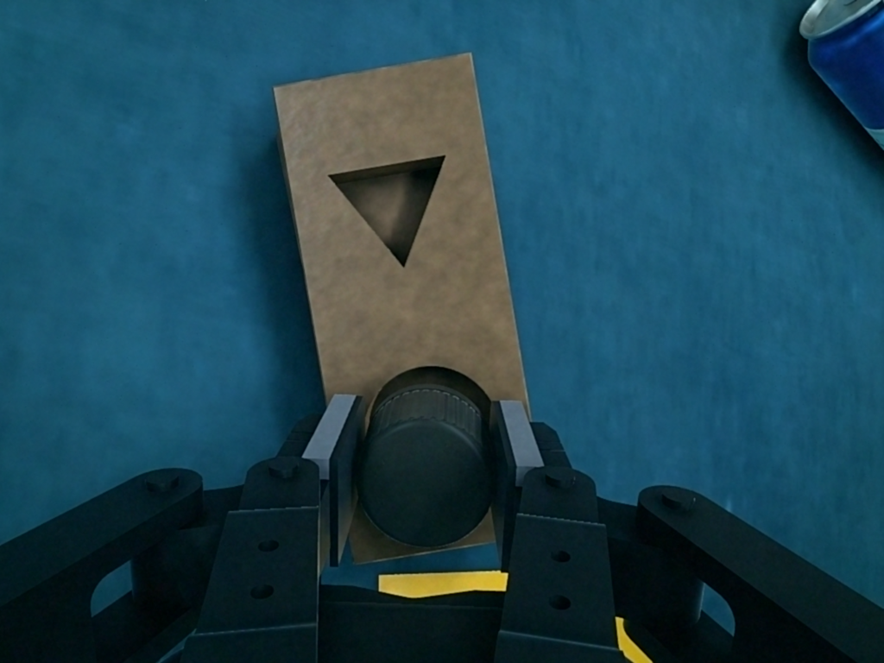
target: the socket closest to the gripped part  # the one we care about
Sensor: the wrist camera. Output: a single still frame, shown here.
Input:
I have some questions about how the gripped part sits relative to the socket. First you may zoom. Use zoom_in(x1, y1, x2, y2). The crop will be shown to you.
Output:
zoom_in(320, 310, 620, 610)
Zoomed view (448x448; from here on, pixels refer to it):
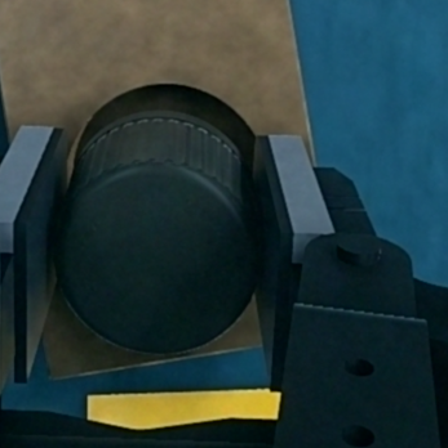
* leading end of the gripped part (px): (162, 202)
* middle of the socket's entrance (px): (167, 190)
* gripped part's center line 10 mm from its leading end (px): (159, 231)
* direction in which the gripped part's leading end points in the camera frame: [0.02, -0.27, 0.96]
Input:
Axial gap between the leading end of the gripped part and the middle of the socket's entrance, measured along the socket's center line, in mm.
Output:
Can't tell exactly from nearly end-on: probably 0 to 15 mm. A side view would settle it.
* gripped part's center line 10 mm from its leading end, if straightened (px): (160, 215)
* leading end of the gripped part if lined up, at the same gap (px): (165, 203)
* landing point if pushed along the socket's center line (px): (164, 189)
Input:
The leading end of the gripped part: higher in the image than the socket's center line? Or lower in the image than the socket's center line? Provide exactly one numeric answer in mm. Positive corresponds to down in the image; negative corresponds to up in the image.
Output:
0
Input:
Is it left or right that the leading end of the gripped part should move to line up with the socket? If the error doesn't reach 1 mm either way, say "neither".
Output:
neither
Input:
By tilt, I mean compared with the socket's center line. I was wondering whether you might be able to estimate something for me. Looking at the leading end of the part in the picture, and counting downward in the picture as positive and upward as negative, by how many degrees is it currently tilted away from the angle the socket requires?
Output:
-14.4°
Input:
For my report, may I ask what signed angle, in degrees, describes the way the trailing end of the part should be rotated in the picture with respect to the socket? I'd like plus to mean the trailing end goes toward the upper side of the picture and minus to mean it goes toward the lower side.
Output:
+14.4°
